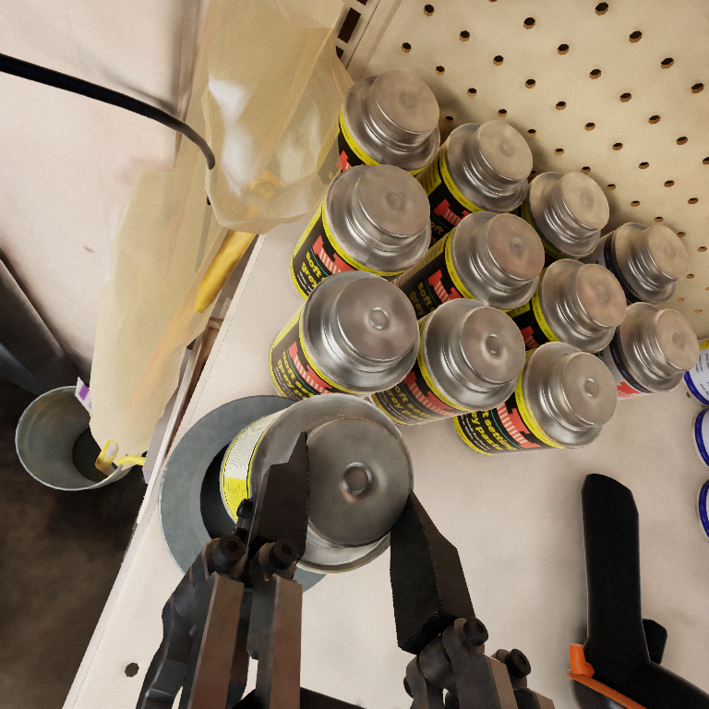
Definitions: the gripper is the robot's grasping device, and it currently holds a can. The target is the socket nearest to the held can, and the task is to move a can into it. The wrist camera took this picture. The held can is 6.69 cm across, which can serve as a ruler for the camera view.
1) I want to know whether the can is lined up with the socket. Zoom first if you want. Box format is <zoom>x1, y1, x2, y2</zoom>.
<zoom>100, 360, 400, 660</zoom>
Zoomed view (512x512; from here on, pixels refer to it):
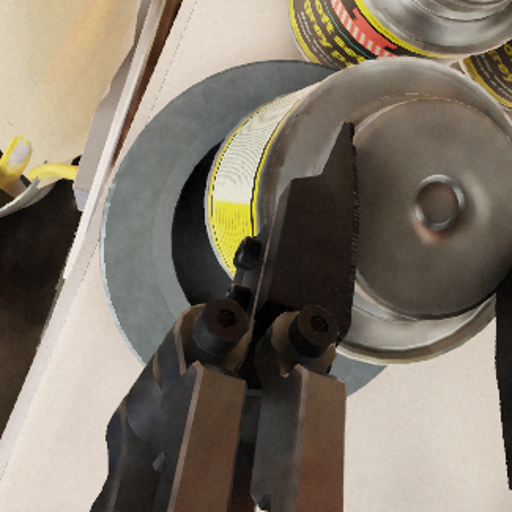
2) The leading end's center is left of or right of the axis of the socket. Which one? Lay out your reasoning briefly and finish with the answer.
Leading end at (313, 197), socket at (286, 229)
Gap along the axis ≈ 3.2 mm
Pushed straight in, it lands at (311, 197)
Its miss has a component of 23.0 px right
Scale that way ≈ 3.13 px/mm
Offset = 23.0 / 3.13 = 7.3 mm
Answer: right
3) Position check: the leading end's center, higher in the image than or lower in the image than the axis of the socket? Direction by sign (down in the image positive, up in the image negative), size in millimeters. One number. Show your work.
Leading end at (313, 197), socket at (286, 229)
Gap along the axis ≈ 3.2 mm
Pushed straight in, it lands at (311, 197)
Its miss has a component of 31.7 px up in the image
Scale that way ≈ 3.3 px/mm
Offset = 31.7 / 3.3 = 9.6 mm
Answer: -9.6
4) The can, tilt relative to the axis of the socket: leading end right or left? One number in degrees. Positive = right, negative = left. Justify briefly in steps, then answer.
Leading end at (313, 197)
50 mm back along its center line: (364, 200)
If it were straight, that would be at (362, 193)
The difference has a component of 2.1 px right
At about 3.7 px/mm, that's 2.1 / 3.7 = 0.6 mm
Its back end leans asin(0.6 / 50) = 1° that way, so its leading end points left
Answer: -1
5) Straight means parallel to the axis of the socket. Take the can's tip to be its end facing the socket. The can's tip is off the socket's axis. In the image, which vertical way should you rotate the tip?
Down
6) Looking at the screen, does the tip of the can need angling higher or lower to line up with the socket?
Lower
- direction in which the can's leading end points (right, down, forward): [-0.40, 0.21, 0.89]
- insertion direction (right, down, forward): [-0.39, 0.25, 0.89]
